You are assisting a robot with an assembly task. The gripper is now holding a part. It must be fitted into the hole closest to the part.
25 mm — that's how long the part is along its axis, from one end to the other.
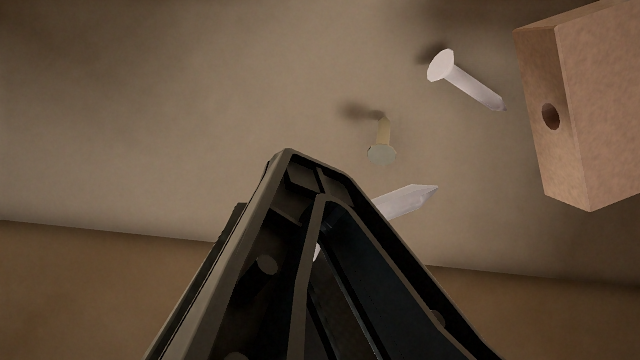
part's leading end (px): [437, 187]
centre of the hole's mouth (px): [550, 116]
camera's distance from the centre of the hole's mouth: 10.4 cm
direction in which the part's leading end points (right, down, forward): [0.93, -0.35, 0.11]
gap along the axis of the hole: 23 mm
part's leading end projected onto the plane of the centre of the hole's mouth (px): [553, 144]
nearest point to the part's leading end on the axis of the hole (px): [432, 159]
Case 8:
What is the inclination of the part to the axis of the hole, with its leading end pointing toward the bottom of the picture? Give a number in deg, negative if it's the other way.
-0.9
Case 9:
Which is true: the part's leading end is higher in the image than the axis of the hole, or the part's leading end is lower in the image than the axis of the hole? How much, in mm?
5 mm lower
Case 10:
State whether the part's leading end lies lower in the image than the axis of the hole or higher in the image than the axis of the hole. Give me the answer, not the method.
lower
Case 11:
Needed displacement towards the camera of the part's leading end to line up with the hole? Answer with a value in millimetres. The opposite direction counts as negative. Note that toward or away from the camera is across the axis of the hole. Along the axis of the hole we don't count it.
2
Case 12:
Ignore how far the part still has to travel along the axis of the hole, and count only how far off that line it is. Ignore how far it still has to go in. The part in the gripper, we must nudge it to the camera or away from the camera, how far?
To the camera, 2 mm.
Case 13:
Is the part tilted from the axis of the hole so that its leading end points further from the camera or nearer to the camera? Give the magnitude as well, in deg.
0.7° nearer
